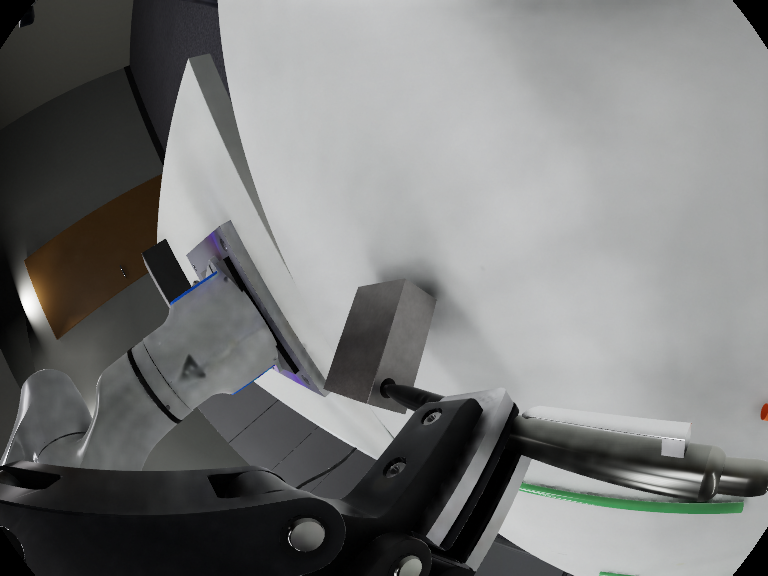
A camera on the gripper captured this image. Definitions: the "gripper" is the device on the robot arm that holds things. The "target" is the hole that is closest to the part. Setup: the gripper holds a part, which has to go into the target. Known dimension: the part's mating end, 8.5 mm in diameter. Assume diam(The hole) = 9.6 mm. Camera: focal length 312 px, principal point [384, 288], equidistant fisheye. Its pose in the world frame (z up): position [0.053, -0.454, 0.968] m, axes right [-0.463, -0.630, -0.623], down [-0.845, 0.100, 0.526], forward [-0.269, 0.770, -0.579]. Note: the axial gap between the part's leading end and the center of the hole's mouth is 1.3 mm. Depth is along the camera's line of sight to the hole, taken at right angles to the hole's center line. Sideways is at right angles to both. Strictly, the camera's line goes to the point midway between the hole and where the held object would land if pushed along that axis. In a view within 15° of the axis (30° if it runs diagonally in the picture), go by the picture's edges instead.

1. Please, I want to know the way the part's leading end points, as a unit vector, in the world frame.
[-0.20, 0.95, -0.22]

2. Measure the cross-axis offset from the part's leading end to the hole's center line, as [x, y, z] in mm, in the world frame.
[-1.4, 0.0, -1.3]

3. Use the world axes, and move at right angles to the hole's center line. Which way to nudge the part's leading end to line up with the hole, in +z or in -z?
-z

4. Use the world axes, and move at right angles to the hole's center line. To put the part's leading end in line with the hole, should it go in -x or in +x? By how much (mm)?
-x, 1 mm

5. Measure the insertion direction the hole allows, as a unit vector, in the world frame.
[0.00, 1.00, 0.00]

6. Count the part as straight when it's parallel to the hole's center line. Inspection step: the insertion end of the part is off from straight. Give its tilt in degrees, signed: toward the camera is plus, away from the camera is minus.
-17.0°

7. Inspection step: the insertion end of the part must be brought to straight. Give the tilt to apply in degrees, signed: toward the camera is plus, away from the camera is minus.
17.0°

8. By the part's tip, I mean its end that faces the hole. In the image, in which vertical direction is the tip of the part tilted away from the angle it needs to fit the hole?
Up

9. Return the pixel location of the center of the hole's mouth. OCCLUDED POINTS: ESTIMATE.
[388, 388]

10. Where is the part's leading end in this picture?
[386, 388]

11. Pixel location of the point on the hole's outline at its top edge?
[390, 378]

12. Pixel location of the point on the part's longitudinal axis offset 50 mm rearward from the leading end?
[448, 411]

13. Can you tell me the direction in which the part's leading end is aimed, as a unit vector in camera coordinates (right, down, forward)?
[-0.37, 0.15, 0.92]

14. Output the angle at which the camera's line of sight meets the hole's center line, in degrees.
41.1°

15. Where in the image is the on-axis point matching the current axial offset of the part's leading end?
[389, 388]

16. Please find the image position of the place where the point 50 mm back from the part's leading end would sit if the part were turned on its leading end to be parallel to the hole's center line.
[480, 406]

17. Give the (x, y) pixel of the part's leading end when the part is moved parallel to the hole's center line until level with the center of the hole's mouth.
[384, 388]

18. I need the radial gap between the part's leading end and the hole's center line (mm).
2 mm
